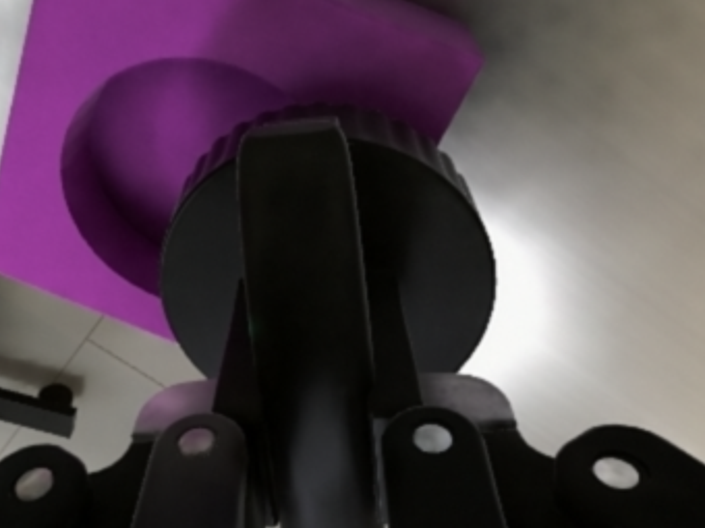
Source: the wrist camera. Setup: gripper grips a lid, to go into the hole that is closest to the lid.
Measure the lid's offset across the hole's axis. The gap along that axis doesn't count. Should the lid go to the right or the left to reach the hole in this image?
The left
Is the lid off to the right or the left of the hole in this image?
The right
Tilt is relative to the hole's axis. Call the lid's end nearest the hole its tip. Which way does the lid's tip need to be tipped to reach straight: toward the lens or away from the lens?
Toward the lens, by 4°.
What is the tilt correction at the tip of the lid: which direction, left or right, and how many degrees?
Right, 3°
